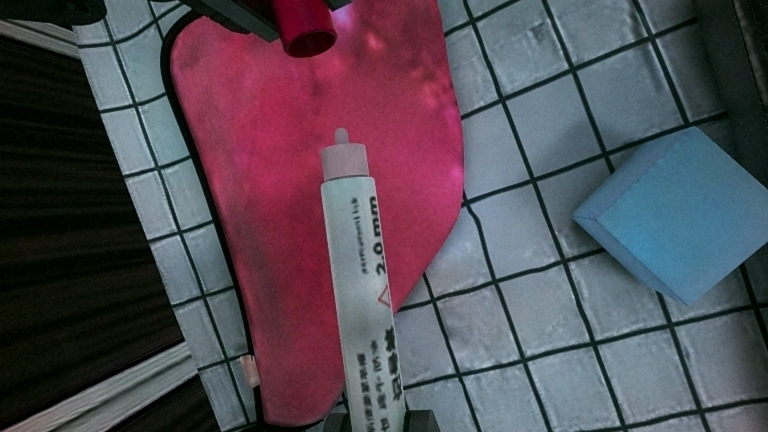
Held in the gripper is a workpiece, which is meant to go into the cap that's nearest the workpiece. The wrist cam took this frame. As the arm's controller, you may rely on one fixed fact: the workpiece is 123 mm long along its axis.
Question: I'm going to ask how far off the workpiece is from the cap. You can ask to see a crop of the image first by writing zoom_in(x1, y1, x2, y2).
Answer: zoom_in(160, 0, 520, 360)
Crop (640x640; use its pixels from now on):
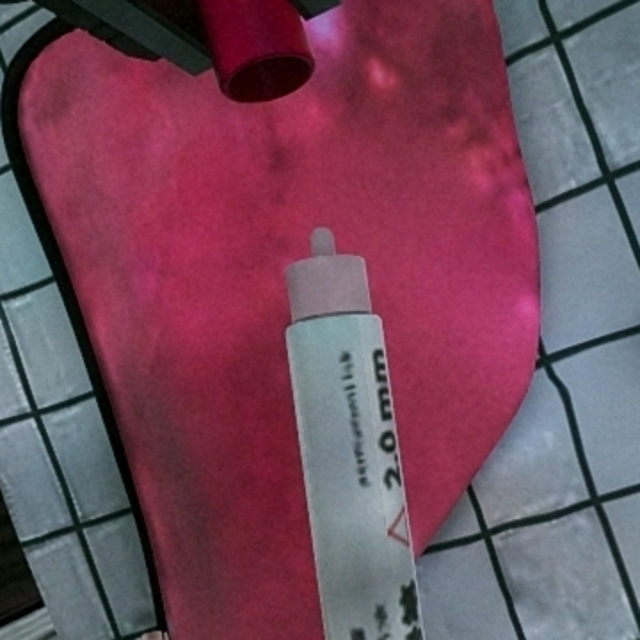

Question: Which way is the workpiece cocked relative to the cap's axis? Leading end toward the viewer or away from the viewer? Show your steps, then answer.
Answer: If it were straight, the workpiece would be seen about 76° from end-on
It's seen about 74° from end-on
Its rear end leans 76 - 74 = 2° toward the viewer, so its leading end points away from the viewer
Answer: away

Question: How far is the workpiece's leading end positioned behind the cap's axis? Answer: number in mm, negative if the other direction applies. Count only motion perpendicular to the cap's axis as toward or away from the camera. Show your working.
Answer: Leading end at (320, 227), cap at (269, 80)
Gap along the axis ≈ 26.7 mm
Pushed straight in, it lands at (268, 66)
Its miss has a component of 13.3 px toward the viewer
Scale that way ≈ 2.98 px/mm
Offset = 13.3 / 2.98 = 4.5 mm
Answer: -4.5
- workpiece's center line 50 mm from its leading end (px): (362, 544)
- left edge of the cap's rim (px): (228, 92)
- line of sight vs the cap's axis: 65°
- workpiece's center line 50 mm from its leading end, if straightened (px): (419, 529)
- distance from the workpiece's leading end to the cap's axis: 4.5 mm
